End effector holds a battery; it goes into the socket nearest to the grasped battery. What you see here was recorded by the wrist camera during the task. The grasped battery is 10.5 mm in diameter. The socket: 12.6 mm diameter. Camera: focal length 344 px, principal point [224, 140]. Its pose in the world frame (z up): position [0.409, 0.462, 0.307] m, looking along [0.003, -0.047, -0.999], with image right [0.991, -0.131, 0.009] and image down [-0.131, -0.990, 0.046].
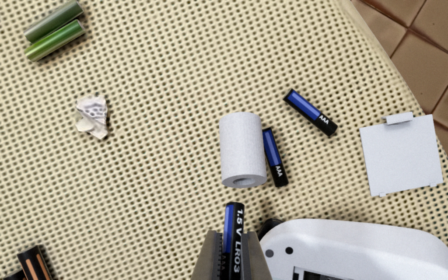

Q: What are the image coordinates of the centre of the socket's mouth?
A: [244, 181]
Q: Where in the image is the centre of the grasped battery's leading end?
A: [235, 204]
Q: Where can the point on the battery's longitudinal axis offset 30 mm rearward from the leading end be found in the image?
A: [231, 260]
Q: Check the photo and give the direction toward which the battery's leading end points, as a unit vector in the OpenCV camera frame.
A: [0.08, -0.86, 0.50]
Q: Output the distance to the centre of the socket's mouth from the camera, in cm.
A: 18.9 cm
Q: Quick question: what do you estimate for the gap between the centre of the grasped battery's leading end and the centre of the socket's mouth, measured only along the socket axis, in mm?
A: 10 mm
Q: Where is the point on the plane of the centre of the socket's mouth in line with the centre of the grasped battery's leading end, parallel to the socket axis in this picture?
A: [234, 186]
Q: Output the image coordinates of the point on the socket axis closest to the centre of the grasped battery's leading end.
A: [245, 200]
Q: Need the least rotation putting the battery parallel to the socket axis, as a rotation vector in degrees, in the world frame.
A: [6, 3, 6]
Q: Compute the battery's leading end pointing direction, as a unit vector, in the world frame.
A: [0.19, 0.82, -0.54]
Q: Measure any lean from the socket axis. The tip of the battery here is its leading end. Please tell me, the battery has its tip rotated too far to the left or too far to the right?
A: Too far to the right.
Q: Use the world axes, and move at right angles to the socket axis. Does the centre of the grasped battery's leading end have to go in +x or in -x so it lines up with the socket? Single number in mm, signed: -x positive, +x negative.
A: -6
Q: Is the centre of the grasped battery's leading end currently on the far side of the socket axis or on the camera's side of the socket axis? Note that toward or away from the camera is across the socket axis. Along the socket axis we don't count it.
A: far side
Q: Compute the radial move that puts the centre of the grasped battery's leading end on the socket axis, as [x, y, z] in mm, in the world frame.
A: [5.8, 3.0, 6.8]
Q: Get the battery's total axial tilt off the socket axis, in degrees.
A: 9°
